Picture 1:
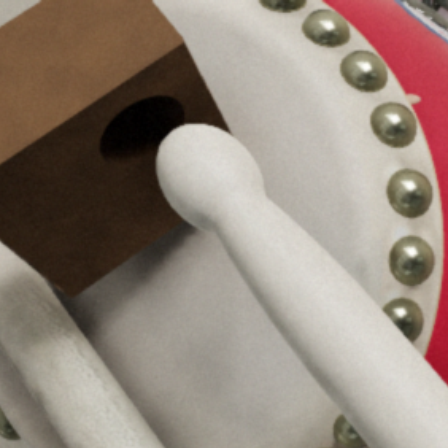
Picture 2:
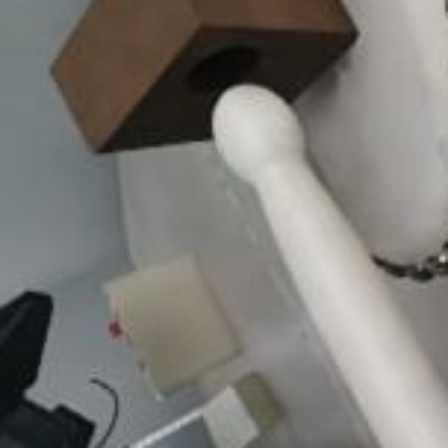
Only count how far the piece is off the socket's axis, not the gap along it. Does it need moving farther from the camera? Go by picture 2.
Yes.
